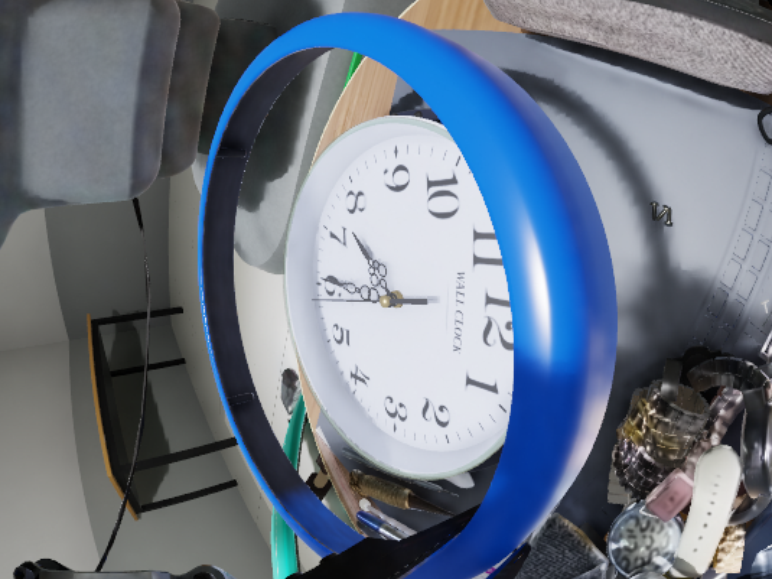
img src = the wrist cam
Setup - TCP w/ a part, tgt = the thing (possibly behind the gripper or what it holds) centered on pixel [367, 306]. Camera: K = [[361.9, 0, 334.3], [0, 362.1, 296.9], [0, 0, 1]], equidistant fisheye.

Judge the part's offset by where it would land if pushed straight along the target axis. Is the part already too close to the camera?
Yes

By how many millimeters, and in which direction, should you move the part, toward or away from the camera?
28.4 mm away from the camera
